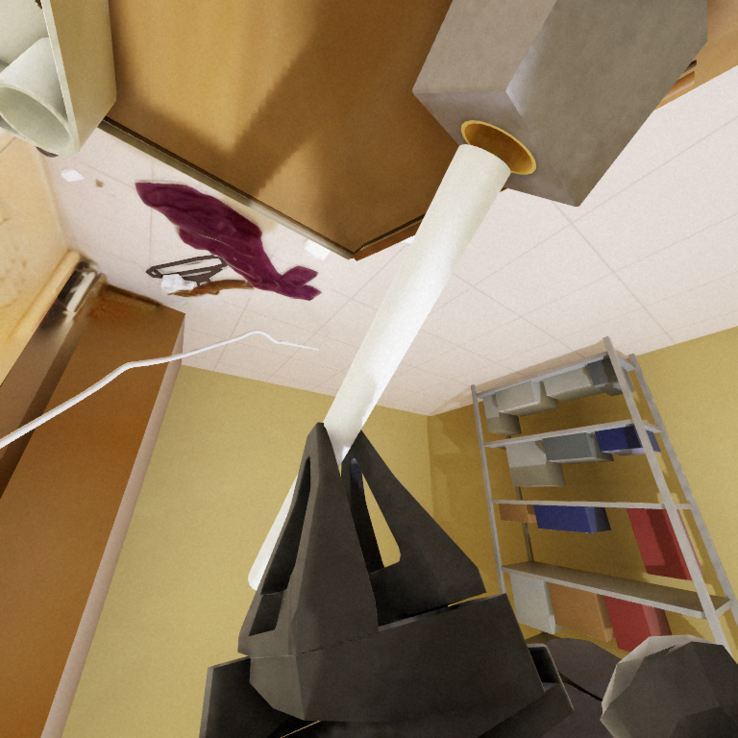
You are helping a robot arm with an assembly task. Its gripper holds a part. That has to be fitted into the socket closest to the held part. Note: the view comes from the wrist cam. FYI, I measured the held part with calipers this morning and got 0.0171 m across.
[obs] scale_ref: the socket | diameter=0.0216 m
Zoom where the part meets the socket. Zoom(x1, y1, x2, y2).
zoom(300, 50, 610, 360)
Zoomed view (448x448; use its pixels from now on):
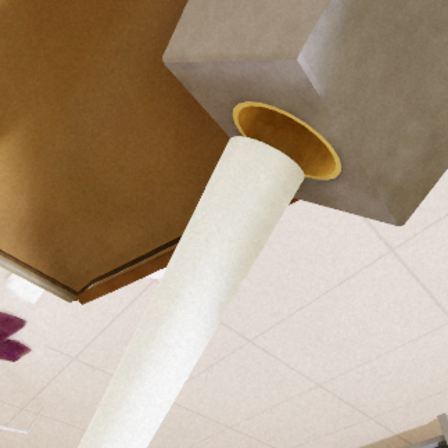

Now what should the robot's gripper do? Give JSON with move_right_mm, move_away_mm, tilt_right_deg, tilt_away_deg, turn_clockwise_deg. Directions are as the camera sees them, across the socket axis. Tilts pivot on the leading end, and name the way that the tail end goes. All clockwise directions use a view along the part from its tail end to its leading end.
{"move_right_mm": 1.6, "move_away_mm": -3.8, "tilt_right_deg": -3, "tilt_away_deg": -1, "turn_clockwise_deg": 0}

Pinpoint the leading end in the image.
[266, 160]

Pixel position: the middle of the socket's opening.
[285, 143]

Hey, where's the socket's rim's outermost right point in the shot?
[332, 173]

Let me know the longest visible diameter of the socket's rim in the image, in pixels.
113

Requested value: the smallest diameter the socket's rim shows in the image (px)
45

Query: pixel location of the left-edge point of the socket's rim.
[237, 114]

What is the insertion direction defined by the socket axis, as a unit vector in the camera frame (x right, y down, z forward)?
[0.47, -0.77, -0.42]

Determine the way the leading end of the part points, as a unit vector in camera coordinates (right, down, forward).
[0.42, -0.79, -0.44]

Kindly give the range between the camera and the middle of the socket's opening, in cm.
10.7 cm

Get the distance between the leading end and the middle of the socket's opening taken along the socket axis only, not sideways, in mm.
2.7

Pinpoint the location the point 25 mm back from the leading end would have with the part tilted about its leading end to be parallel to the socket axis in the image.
[196, 277]

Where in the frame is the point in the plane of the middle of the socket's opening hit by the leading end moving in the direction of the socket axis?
[274, 145]
